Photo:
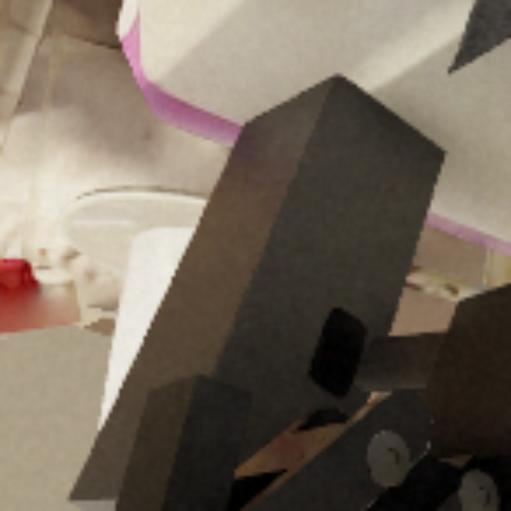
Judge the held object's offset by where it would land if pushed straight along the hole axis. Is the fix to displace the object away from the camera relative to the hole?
Yes

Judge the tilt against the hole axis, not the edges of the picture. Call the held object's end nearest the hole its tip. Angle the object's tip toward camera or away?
toward

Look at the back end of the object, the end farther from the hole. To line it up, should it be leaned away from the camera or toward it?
Away

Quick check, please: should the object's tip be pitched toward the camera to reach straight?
Yes

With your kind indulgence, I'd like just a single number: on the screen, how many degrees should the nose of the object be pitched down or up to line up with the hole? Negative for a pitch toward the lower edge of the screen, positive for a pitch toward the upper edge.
-4°

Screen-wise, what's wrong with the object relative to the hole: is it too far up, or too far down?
It's too far down on the screen.
